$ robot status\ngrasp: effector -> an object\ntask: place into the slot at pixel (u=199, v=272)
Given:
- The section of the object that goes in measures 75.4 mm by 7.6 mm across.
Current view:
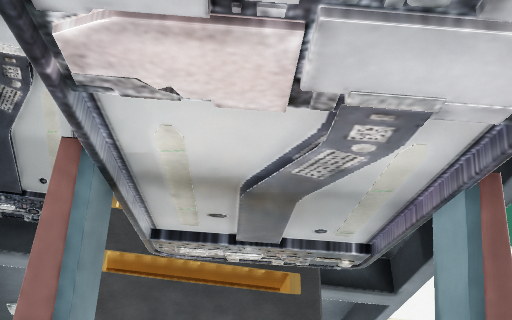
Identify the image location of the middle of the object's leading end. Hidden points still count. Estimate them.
[257, 253]

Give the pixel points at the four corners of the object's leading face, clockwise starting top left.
[167, 237], [348, 250], [348, 270], [164, 257]

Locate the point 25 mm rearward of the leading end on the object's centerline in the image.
[261, 238]

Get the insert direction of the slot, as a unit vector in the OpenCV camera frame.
[-0.23, 0.58, 0.78]

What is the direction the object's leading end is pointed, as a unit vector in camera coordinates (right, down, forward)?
[-0.05, 0.35, 0.93]

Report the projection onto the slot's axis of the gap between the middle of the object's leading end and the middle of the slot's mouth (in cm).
3.59 cm

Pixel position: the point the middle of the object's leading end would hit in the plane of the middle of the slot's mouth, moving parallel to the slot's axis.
[237, 293]

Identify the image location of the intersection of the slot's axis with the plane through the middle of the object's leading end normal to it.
[214, 229]

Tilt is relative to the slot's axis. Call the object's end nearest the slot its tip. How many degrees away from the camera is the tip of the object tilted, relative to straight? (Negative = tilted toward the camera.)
18°

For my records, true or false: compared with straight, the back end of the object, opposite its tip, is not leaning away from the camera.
True

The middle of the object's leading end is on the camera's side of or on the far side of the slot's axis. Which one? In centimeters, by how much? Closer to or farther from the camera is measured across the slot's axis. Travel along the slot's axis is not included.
camera's side, 0.22 cm

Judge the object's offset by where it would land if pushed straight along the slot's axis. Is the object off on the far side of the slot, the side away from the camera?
No

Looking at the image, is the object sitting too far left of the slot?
No

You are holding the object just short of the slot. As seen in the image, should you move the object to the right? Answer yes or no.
No

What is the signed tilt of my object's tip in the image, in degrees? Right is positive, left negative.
4°

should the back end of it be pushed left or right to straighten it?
right
